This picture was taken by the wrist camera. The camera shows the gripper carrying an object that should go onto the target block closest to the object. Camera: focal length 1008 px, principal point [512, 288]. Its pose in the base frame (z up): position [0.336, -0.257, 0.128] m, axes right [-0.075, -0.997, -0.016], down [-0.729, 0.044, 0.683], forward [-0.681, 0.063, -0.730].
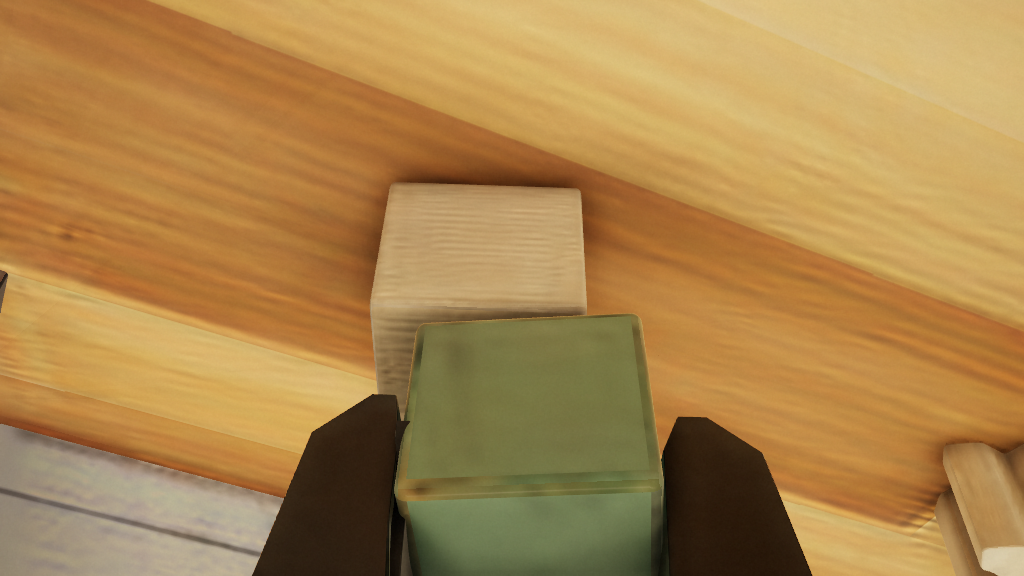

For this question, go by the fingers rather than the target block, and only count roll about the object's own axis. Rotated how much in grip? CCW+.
+5.6°
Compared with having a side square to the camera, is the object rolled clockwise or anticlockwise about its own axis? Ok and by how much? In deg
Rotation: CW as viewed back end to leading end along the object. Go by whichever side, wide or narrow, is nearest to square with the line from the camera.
anticlockwise, 3.9°
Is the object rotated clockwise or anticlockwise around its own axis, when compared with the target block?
anticlockwise
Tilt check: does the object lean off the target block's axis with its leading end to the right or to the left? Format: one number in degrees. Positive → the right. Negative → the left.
0.4
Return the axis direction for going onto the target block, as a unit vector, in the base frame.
[0.00, 0.00, -1.00]
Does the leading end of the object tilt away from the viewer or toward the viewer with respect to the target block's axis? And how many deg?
away, 5.9°
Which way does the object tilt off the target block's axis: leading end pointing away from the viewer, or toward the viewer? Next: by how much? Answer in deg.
away, 5.9°
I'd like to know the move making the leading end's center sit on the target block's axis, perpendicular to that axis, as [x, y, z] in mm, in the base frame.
[-5.6, 8.8, 0.0]
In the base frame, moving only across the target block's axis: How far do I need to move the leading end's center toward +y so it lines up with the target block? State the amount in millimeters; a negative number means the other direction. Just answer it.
8.8
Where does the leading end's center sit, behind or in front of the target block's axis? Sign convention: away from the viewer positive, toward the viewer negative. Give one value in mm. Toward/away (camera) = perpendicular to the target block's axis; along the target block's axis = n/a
-6.5
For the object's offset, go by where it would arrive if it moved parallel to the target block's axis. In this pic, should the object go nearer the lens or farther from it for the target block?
Farther
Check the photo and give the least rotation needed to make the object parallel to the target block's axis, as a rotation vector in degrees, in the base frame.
[0, -6, 0]
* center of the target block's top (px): [477, 380]
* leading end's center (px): [535, 398]
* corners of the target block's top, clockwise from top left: [367, 305], [589, 312], [573, 446], [380, 440]
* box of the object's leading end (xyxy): [415, 307, 641, 477]
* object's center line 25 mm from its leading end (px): [534, 546]
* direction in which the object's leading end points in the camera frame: [0.02, -0.61, 0.80]
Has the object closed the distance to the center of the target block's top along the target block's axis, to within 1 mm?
no
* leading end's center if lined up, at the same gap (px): [475, 427]
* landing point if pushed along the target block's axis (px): [535, 352]
